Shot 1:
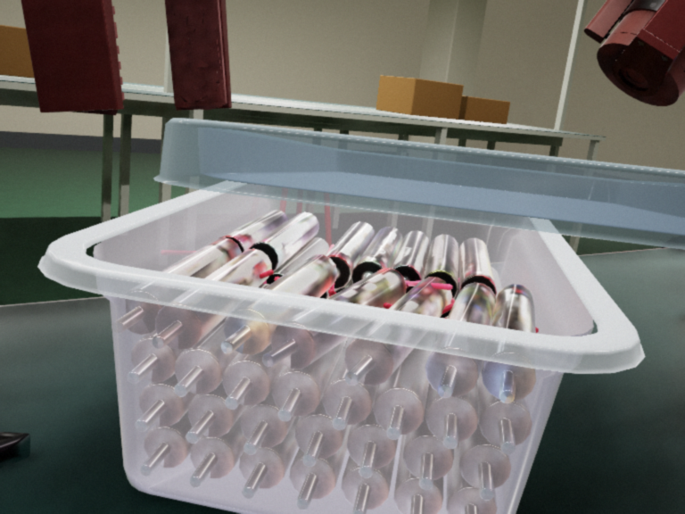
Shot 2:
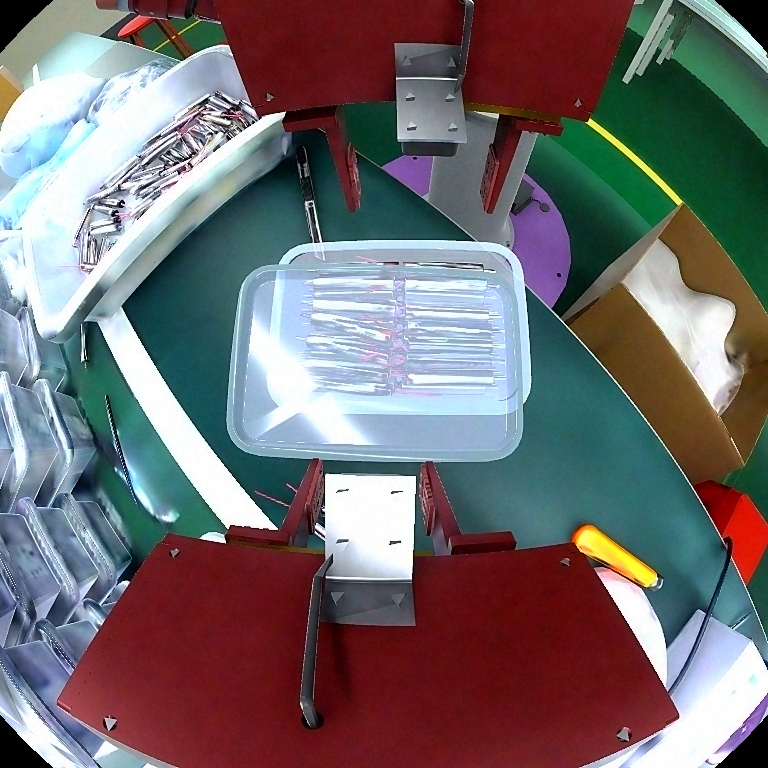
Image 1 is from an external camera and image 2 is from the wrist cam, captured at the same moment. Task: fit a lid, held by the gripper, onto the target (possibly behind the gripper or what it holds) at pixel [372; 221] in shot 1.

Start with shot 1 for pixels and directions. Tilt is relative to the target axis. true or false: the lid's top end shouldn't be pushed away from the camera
true

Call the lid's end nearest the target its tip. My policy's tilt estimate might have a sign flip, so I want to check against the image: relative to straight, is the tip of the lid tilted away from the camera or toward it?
The tip is tilted toward the camera.

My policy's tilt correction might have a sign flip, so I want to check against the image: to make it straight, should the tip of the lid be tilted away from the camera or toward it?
The tip should be tilted away from the camera.

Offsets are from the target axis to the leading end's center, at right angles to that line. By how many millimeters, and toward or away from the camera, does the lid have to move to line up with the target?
13 mm away from the camera.

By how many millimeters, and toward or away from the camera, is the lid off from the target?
13 mm toward the camera.

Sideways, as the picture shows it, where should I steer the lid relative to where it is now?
Further left
